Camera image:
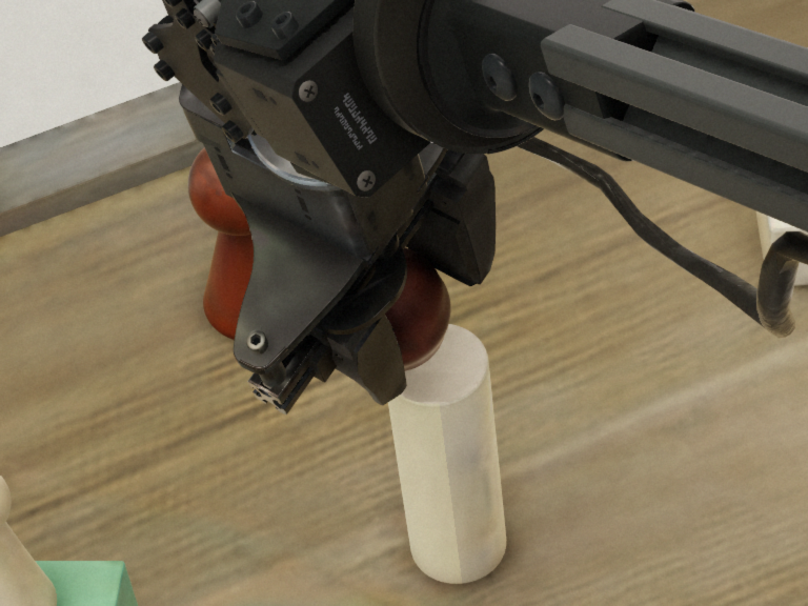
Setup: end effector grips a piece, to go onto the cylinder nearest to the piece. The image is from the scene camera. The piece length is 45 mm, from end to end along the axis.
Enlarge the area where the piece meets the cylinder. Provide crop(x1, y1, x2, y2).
crop(270, 210, 540, 480)
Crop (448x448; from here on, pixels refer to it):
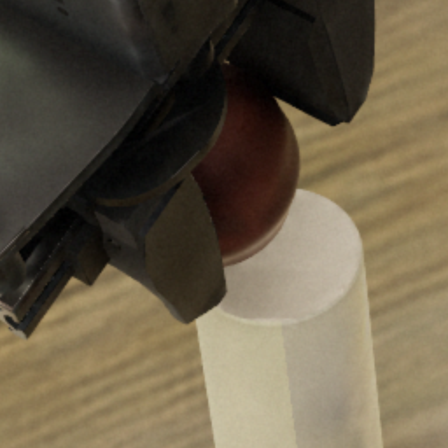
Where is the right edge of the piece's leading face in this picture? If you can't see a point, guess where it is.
(293, 184)
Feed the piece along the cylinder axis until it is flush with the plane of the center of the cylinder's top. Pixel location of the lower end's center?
(223, 247)
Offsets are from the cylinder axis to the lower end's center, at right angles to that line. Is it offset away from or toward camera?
Away
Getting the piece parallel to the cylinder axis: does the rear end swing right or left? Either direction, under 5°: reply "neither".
right
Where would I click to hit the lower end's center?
(216, 201)
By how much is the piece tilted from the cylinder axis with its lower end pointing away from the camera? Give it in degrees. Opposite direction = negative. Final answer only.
9
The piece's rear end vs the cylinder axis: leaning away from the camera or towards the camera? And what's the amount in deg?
9° towards
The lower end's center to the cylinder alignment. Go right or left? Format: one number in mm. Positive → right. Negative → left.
8.4
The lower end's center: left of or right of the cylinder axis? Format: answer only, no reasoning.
left
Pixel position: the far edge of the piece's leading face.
(206, 134)
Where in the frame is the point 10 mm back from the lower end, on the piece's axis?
(203, 171)
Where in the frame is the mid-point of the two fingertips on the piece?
(224, 178)
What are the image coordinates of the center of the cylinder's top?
(274, 252)
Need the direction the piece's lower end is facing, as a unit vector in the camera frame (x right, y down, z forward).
[0.22, 0.49, 0.84]
